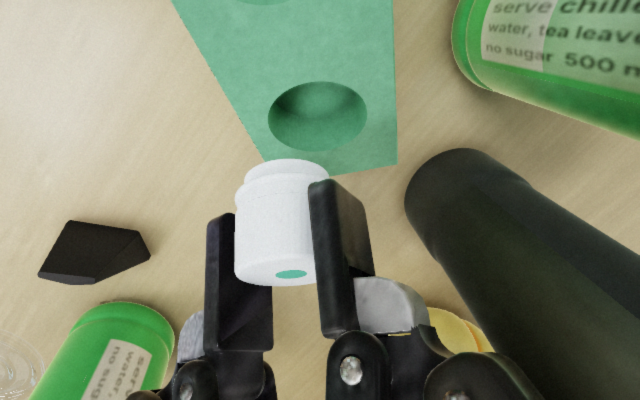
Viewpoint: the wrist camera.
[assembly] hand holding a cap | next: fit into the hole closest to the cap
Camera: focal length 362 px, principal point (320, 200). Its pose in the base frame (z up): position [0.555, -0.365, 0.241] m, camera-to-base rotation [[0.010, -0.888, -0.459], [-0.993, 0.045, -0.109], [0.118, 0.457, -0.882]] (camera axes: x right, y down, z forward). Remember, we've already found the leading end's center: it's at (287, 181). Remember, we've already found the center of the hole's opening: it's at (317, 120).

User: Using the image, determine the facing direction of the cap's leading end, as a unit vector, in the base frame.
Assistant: [0.60, -0.01, -0.80]

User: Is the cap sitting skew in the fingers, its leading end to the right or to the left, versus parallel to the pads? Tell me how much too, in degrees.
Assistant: 1 degree right

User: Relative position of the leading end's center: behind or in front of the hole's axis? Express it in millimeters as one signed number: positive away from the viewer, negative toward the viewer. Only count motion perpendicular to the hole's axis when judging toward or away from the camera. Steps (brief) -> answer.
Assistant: Leading end at (287, 181), hole at (317, 120)
Gap along the axis ≈ 24.2 mm
Pushed straight in, it lands at (285, 121)
Its miss has a component of 1.2 px toward the viewer
Scale that way ≈ 2.05 px/mm
Offset = 1.2 / 2.05 = 0.6 mm
Answer: -0.6

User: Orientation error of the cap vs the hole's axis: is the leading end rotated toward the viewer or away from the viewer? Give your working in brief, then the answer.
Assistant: If it were straight, the cap would be seen about 56° from end-on
It's seen about 61° from end-on
Its tail end leans 61 - 56 = 5° away from the viewer, so its leading end points toward the viewer
Answer: Toward

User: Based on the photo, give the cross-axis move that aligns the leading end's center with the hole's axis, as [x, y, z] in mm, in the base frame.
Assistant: [0.1, -11.1, 0.3]

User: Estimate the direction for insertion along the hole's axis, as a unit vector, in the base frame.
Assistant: [0.53, -0.02, -0.85]
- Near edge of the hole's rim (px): (317, 81)
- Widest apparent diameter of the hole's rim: 100 px
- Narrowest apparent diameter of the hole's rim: 69 px
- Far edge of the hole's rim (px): (318, 151)
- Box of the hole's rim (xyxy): [267, 81, 367, 151]
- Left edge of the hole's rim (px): (268, 123)
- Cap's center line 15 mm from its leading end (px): (289, 227)
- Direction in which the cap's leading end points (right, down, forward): [-0.08, -0.90, 0.44]
